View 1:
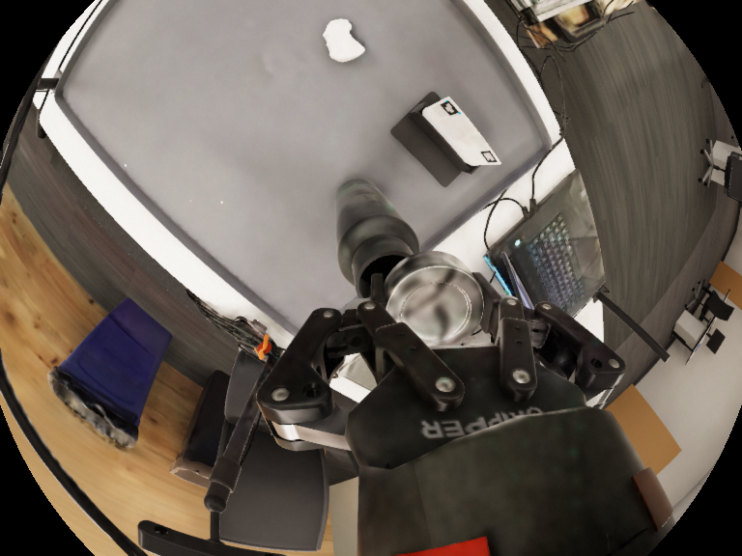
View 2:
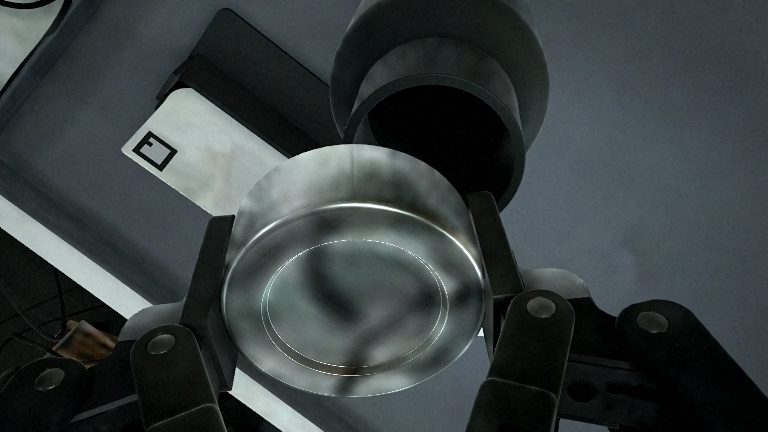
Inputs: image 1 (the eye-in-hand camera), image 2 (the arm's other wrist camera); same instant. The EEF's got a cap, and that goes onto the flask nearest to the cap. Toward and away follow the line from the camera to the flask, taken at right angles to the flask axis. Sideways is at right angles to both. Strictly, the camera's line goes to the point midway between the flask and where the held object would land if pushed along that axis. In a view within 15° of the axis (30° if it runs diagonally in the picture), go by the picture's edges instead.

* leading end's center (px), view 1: (428, 294)
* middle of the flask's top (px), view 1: (390, 283)
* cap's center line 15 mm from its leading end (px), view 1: (433, 307)
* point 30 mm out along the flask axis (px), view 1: (400, 308)
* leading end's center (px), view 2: (353, 247)
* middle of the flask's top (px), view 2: (431, 162)
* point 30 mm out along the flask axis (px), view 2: (425, 222)
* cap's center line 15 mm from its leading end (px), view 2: (354, 289)
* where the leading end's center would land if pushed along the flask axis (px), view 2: (368, 187)
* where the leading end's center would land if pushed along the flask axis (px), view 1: (415, 272)

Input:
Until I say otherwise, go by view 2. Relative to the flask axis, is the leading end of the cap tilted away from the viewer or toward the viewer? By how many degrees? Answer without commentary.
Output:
2° toward

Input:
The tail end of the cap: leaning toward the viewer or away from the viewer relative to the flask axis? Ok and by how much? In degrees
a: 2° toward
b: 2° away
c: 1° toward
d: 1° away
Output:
b

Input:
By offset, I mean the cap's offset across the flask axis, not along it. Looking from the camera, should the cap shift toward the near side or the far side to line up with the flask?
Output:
Near side

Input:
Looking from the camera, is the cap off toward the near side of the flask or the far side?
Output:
Far side
